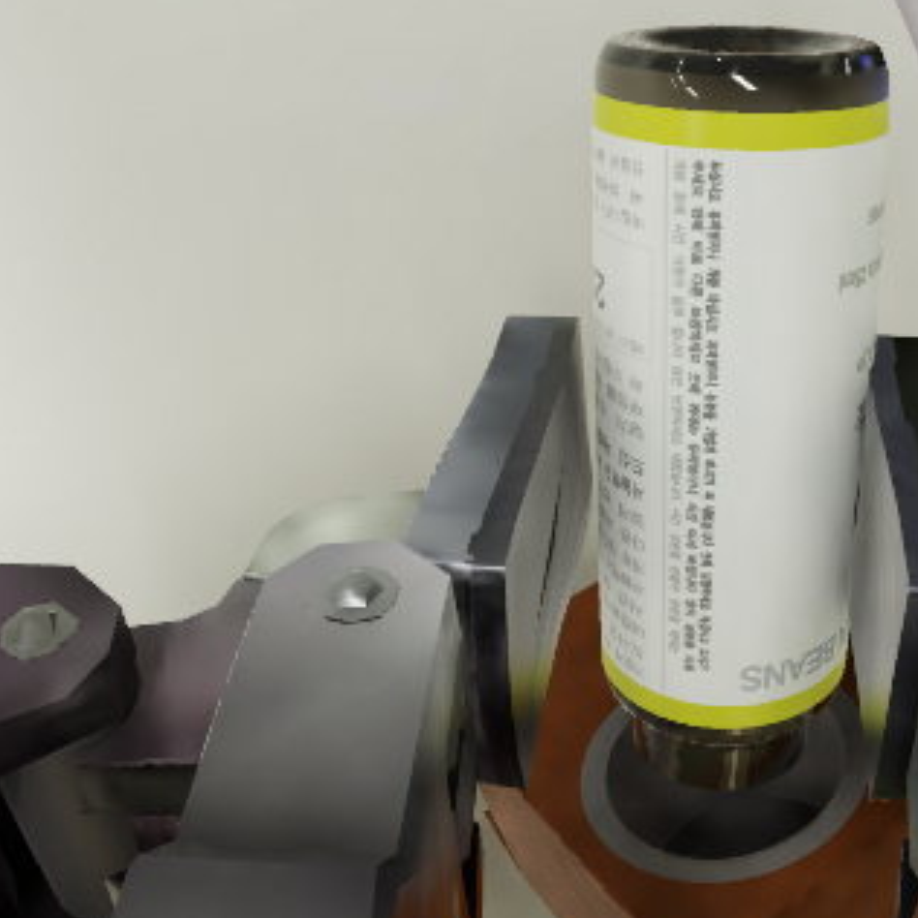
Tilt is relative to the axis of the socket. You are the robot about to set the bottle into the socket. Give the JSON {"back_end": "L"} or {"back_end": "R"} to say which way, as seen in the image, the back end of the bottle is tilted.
{"back_end": "R"}
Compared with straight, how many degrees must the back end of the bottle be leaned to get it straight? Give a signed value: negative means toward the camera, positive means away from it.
-5.7°
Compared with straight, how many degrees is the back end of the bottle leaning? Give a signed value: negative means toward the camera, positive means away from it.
+5.7°
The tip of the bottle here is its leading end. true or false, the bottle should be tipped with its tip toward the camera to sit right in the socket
false
